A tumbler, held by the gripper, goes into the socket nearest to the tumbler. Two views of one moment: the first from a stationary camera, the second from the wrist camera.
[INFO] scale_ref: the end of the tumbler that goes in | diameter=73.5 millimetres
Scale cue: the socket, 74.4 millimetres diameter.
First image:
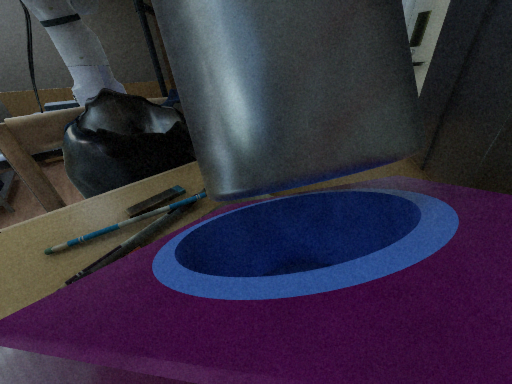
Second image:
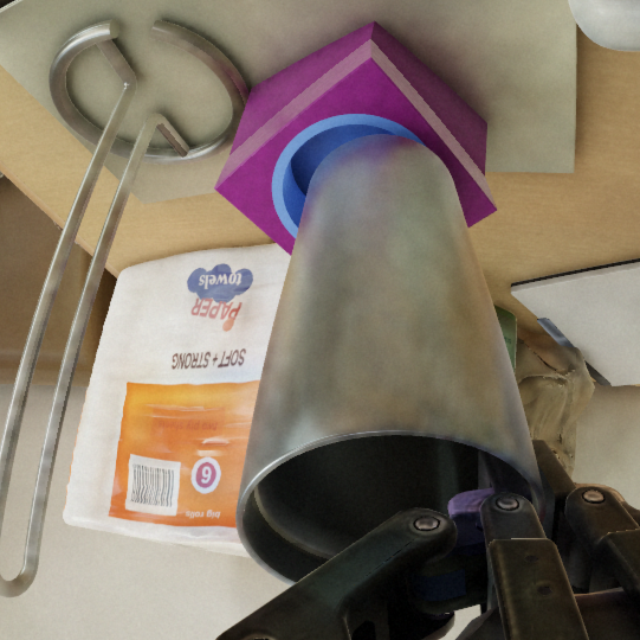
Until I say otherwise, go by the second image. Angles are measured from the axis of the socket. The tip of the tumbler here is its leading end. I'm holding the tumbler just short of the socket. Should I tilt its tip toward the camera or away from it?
Toward the camera.

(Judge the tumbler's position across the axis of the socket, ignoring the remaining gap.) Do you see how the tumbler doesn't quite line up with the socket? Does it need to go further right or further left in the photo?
It needs to go further left.
